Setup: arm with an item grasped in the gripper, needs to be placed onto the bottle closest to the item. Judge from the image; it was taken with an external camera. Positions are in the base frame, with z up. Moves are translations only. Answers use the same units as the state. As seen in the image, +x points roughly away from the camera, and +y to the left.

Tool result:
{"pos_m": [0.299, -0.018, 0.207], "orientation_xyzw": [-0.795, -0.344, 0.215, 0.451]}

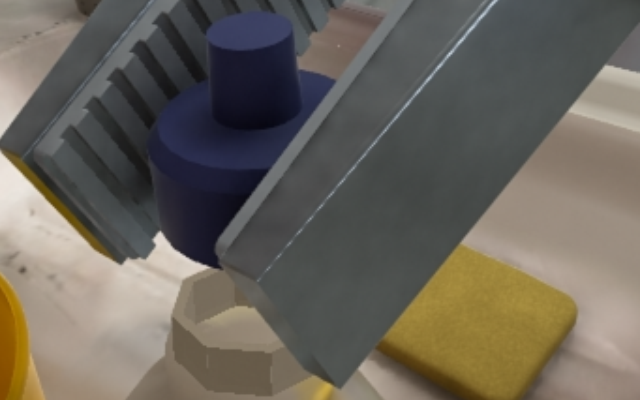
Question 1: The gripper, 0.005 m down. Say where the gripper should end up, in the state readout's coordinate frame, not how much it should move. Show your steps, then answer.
Now at [0.299, -0.018, 0.207]
Move by [0.000, 0.000, -0.005]
x: 0.299 + 0.000 = 0.299
y: -0.018 + 0.000 = -0.018
z: 0.207 - 0.005 = 0.202
Final answer: [0.299, -0.018, 0.202]
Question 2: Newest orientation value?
[-0.795, -0.344, 0.215, 0.451]
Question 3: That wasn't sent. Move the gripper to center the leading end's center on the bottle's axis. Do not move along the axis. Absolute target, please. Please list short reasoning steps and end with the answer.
Now at [0.299, -0.018, 0.207]
Move by [0.001, 0.002, 0.000]
x: 0.299 + 0.001 = 0.300
y: -0.018 + 0.002 = -0.016
z: 0.207 + 0.000 = 0.207
Final answer: [0.300, -0.016, 0.207]
